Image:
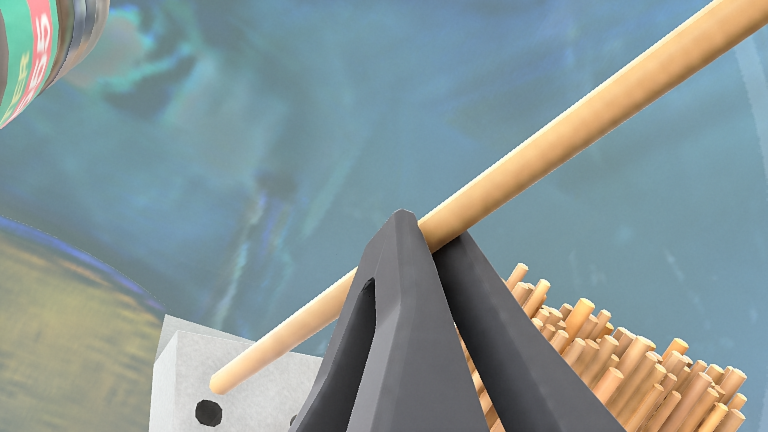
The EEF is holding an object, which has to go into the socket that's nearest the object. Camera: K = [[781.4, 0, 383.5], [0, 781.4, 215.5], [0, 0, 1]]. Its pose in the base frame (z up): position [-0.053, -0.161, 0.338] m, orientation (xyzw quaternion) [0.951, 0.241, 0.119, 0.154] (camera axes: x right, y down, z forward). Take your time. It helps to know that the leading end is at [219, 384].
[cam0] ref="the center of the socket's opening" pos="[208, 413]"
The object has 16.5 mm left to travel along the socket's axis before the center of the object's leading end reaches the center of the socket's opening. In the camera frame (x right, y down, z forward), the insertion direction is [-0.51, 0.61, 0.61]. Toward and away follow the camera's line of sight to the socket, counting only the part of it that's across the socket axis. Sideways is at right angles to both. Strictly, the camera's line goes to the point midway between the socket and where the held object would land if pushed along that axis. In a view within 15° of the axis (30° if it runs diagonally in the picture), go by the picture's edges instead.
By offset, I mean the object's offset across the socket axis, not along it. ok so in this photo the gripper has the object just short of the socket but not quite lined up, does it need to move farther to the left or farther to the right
farther to the right
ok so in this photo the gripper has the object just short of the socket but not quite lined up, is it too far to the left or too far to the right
too far to the left
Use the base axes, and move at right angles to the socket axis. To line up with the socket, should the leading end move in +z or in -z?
+z
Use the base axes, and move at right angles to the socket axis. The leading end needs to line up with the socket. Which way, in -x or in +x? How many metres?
0.0032 m +x
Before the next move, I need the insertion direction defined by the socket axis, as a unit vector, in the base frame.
[0.00, -0.90, -0.43]
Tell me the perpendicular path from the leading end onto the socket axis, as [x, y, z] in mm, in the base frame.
[3.2, -0.4, 0.9]
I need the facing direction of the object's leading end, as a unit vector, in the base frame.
[0.00, -0.74, -0.67]
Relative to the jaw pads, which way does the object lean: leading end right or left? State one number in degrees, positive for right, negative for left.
0
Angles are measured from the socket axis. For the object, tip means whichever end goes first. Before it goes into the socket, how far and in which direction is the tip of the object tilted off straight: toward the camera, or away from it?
16° away from the camera
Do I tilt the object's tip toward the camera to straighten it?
Yes.
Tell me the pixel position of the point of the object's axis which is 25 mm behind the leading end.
[244, 366]
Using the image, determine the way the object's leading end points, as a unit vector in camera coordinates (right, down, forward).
[-0.46, 0.38, 0.80]
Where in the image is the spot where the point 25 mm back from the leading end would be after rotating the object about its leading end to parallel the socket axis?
[250, 345]
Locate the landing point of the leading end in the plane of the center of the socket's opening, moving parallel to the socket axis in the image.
[201, 407]
